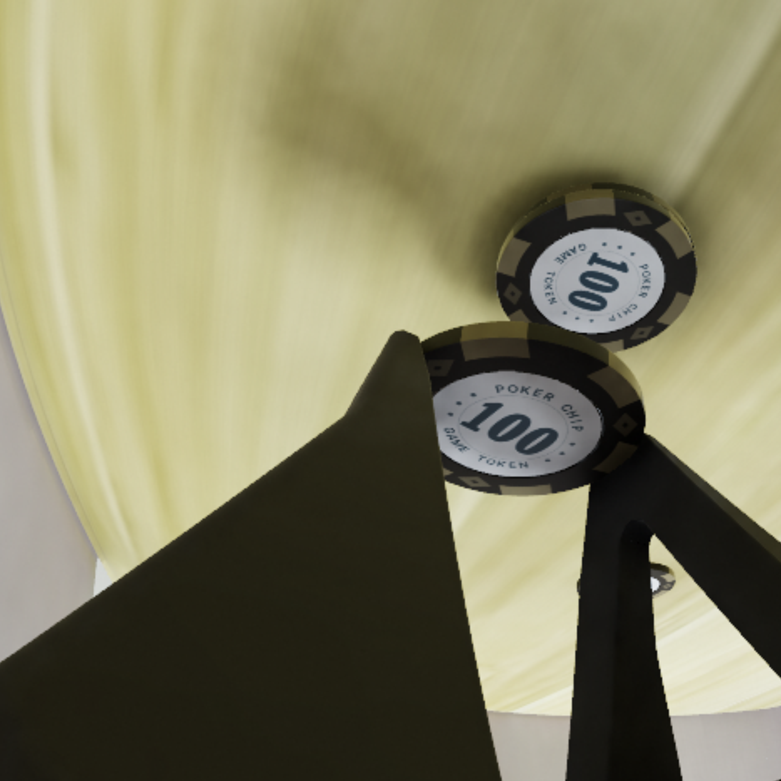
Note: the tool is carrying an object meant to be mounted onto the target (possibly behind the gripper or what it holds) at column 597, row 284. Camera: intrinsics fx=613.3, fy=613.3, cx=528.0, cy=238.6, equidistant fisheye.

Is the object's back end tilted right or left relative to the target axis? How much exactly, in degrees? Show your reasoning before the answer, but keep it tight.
Leading end at [513, 413]
10 mm back along its center line: [510, 467]
If it were straight, that would be at [512, 467]
The difference has a component of 2.2 px left
At about 6.91 px/mm, that's 2.2 / 6.91 = 0.3 mm
Its back end leans asin(0.3 / 10) = 2° that way, so its leading end points right
So: Left, 2°

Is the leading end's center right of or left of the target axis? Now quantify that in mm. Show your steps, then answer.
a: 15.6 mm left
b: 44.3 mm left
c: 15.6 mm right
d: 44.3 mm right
Leading end at [513, 413], target at [597, 284]
Gap along the axis ≈ 33.4 mm
Pushed straight on, it lands at [517, 278]
Its miss has a component of 79.7 px left
Scale that way ≈ 5.1 px/mm
Offset = 79.7 / 5.1 = 15.6 mm
So: a

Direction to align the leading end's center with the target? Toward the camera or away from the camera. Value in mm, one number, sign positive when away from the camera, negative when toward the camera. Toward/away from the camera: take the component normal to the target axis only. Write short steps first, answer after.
Leading end at [513, 413], target at [597, 284]
Gap along the axis ≈ 33.4 mm
Pushed straight on, it lands at [517, 278]
Its miss has a component of 10.2 px toward the camera
Scale that way ≈ 3.94 px/mm
Offset = 10.2 / 3.94 = 2.6 mm
So: 2.6
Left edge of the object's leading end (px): [389, 412]
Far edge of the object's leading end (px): [523, 481]
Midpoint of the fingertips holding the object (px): [512, 414]
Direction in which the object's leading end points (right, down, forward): [0.04, -0.58, 0.81]
